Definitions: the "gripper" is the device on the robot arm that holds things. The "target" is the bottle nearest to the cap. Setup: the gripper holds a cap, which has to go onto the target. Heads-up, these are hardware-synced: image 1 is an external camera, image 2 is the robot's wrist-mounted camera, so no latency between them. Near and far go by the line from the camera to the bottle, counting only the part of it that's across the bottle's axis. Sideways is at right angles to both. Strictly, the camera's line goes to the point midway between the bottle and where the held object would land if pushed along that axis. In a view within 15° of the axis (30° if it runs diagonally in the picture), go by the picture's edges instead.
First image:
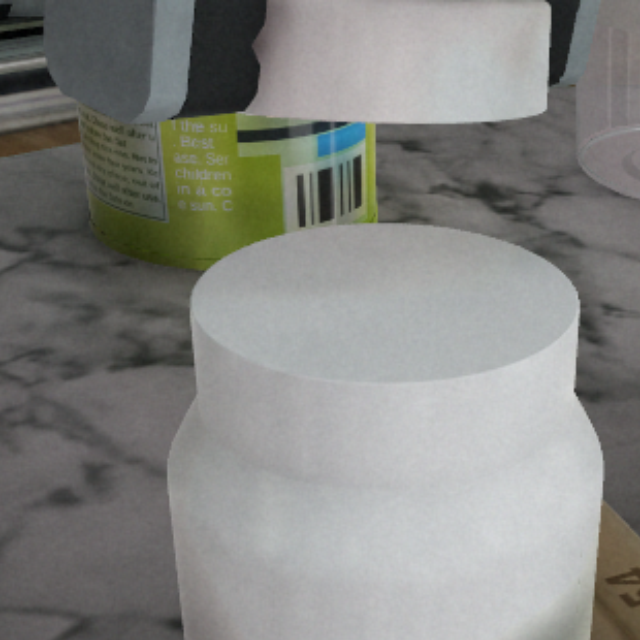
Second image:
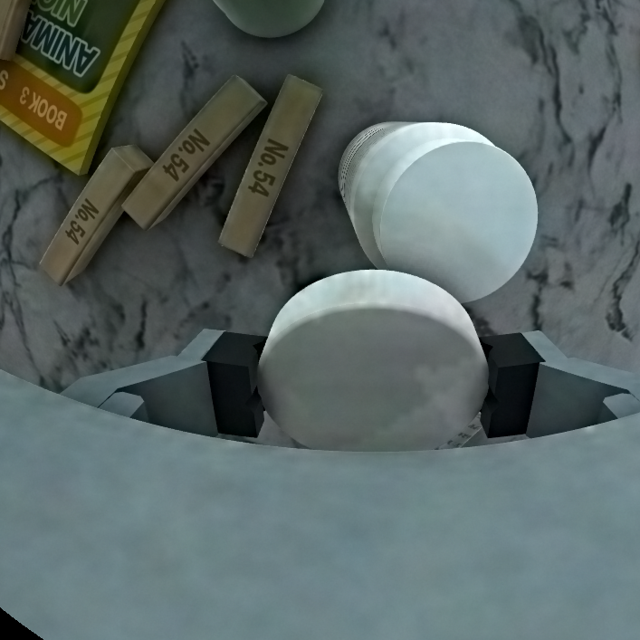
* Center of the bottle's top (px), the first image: x=388, y=293
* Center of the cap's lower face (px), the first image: x=359, y=99
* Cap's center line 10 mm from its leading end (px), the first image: x=359, y=15
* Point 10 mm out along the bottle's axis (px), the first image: x=387, y=204
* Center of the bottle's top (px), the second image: x=464, y=226
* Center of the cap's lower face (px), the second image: x=372, y=359
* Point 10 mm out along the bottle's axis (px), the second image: x=480, y=238
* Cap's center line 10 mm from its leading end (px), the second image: x=373, y=389
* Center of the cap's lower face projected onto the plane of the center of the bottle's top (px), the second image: x=367, y=337
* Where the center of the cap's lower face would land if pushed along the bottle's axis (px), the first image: x=360, y=177
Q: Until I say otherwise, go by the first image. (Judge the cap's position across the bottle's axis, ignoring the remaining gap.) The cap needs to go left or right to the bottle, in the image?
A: Right
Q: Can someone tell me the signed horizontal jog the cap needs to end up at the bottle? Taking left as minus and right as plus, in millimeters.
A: +2.9 mm
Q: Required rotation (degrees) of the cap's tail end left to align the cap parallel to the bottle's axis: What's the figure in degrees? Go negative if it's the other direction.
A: 1
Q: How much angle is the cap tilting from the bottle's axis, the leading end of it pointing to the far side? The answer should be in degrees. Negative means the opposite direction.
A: -10
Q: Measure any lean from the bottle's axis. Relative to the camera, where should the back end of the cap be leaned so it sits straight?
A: Toward the camera
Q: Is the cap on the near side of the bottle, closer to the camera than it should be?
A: No
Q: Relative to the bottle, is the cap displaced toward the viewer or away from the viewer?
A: Away from the viewer
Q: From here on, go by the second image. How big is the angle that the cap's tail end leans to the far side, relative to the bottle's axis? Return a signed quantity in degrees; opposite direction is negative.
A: 2
